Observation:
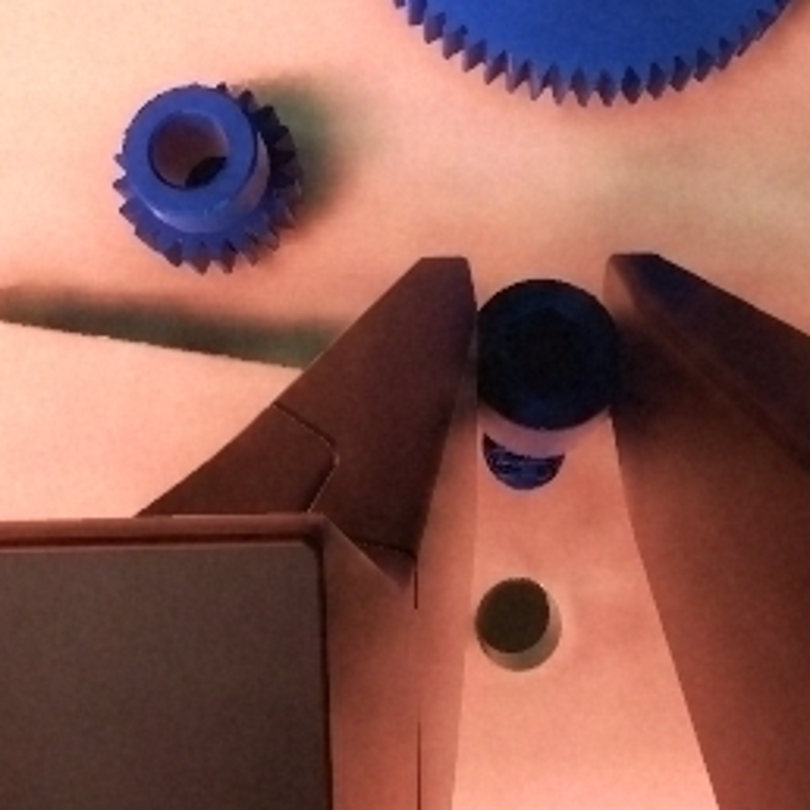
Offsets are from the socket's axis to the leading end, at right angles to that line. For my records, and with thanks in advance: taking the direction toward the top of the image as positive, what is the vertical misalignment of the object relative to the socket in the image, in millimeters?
+17 mm

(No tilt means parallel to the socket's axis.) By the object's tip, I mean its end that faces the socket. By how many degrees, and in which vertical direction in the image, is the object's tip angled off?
13.7° down

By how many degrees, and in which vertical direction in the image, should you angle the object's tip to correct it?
13.7° up
